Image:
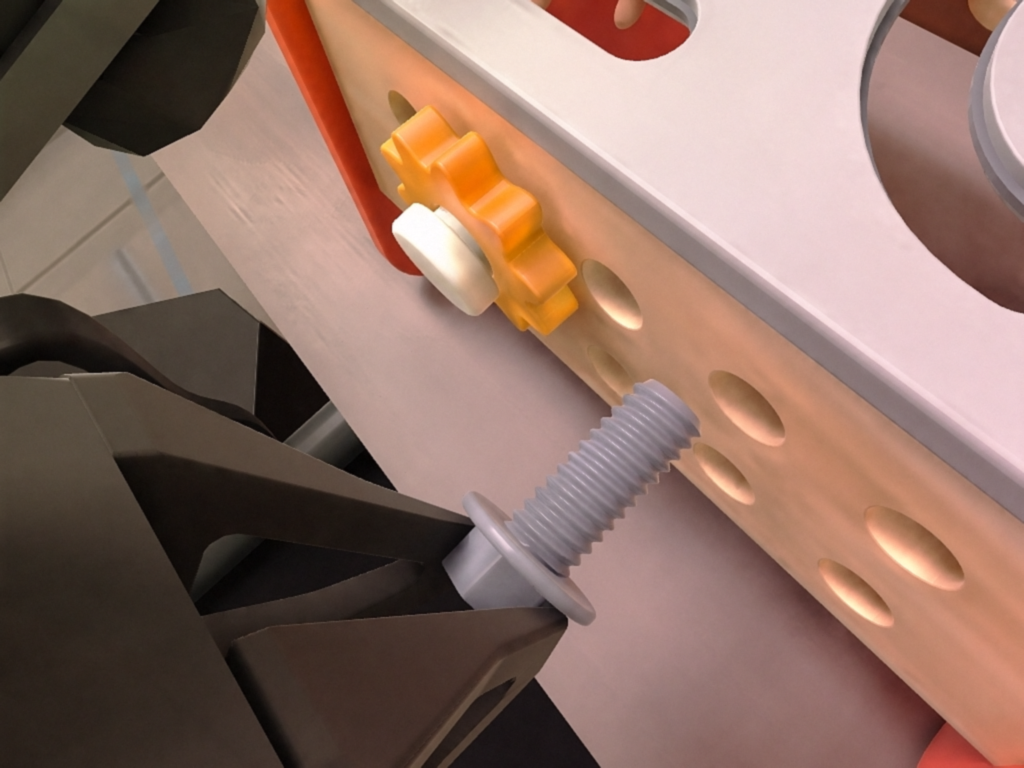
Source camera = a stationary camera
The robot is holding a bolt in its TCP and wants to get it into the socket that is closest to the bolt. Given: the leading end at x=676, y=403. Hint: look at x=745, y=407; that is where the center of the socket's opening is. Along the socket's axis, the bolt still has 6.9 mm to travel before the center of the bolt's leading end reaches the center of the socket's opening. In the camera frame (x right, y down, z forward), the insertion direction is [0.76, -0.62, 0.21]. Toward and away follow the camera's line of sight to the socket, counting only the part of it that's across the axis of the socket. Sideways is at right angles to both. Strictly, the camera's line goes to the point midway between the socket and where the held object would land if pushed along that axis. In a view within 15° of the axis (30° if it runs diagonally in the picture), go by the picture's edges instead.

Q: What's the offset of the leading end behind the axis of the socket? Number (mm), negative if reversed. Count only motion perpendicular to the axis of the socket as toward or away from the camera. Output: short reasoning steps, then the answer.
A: Leading end at x=676, y=403, socket at x=745, y=407
Gap along the axis ≈ 6.9 mm
Pushed straight in, it lands at x=702, y=380
Its miss has a component of 12.2 px away from the viewer
Scale that way ≈ 2.19 px/mm
Offset = 12.2 / 2.19 = 5.6 mm
=> +5.6
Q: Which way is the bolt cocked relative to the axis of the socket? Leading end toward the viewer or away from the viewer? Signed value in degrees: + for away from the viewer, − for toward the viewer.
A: -11
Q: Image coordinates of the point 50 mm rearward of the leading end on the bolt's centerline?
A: x=492, y=596
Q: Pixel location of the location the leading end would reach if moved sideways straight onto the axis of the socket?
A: x=719, y=432
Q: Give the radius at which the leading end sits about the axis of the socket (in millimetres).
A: 10.5 mm
